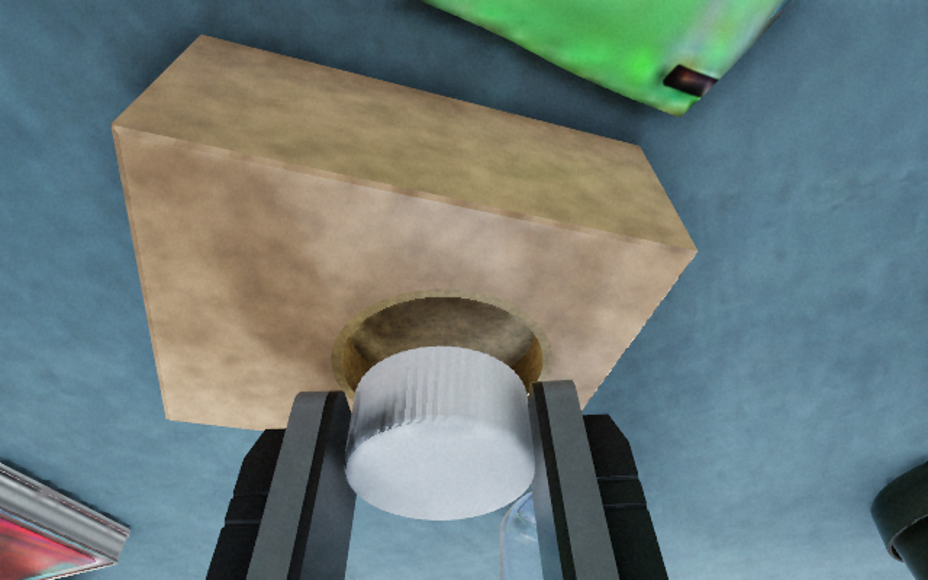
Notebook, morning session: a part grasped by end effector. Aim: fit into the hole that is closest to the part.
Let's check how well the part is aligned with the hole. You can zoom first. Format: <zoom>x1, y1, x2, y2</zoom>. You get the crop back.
<zoom>290, 210, 640, 560</zoom>
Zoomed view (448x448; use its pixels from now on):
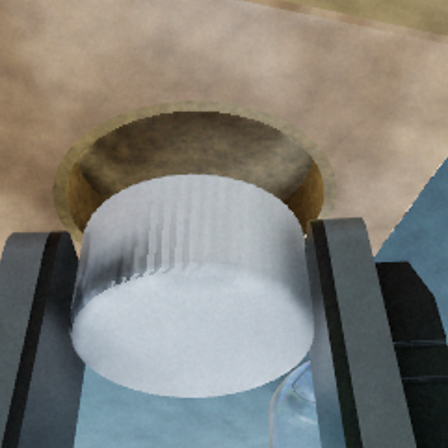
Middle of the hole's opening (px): [196, 203]
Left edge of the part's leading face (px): [84, 242]
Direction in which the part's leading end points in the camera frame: [-0.02, -0.66, 0.75]
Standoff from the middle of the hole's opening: 4.2 mm
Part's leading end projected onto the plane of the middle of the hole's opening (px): [194, 219]

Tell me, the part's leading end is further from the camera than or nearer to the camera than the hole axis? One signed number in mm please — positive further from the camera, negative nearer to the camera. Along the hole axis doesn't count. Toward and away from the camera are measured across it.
+3.7

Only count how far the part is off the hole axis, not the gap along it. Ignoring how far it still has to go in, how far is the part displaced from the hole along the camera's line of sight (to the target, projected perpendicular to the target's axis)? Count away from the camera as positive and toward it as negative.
+3.7 mm

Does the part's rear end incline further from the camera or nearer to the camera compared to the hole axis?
Nearer
